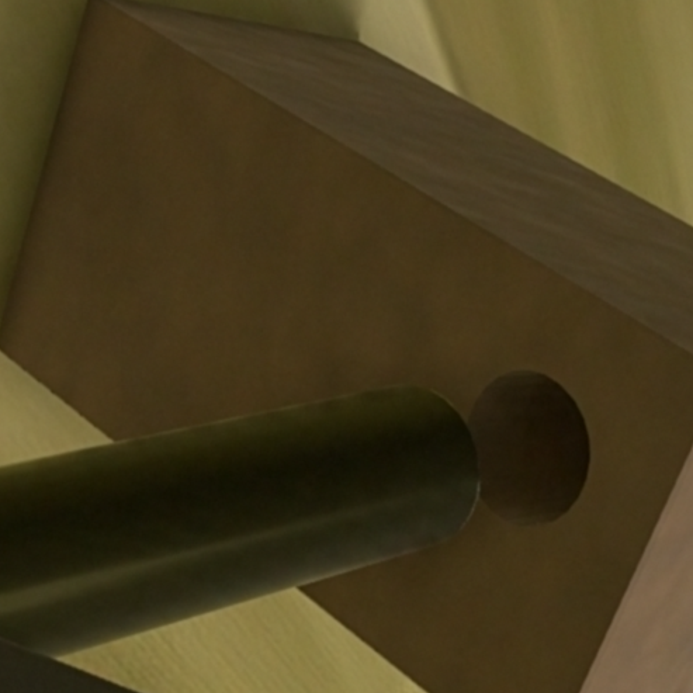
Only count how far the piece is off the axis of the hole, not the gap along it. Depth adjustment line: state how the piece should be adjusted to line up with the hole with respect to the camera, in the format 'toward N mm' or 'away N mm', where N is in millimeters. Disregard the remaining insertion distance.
away 2 mm

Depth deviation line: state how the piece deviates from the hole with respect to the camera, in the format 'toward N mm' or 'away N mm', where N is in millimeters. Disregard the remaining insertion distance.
toward 2 mm

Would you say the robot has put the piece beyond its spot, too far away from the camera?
No

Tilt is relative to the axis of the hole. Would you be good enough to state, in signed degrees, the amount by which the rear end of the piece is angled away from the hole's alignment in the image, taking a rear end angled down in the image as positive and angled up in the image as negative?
+6°

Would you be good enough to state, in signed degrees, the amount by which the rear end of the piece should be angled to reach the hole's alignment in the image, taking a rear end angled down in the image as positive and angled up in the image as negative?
-6°
